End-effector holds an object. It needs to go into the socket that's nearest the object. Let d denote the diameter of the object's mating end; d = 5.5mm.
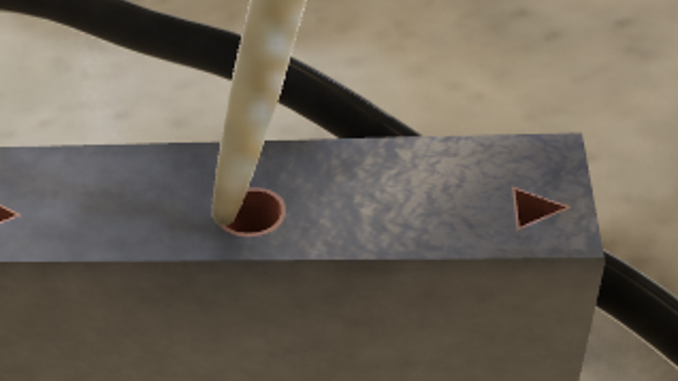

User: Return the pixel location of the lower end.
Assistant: (221,222)

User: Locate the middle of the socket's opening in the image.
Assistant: (250,211)

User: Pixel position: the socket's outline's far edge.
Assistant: (248,190)

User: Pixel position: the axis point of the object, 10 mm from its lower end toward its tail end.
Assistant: (241,142)

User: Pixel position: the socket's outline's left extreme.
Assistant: (220,215)

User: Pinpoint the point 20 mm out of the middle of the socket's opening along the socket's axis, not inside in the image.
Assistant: (237,67)

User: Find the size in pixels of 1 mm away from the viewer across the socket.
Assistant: 6.2

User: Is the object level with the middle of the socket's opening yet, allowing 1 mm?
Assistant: yes

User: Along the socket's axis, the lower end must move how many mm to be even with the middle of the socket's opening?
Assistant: 1 mm

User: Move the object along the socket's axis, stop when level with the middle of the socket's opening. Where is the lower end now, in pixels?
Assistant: (222,228)

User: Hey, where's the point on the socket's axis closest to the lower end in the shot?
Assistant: (250,205)

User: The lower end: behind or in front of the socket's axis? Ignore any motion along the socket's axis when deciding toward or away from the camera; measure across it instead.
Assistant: in front

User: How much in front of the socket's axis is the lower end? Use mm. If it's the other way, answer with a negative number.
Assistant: 2

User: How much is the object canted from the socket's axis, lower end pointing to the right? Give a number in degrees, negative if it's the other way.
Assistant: -17.7

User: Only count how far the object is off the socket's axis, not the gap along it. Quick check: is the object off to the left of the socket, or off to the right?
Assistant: It's off to the left.

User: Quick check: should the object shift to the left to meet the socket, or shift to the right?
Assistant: It should shift to the right.

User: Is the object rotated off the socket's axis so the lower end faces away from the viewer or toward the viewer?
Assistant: toward
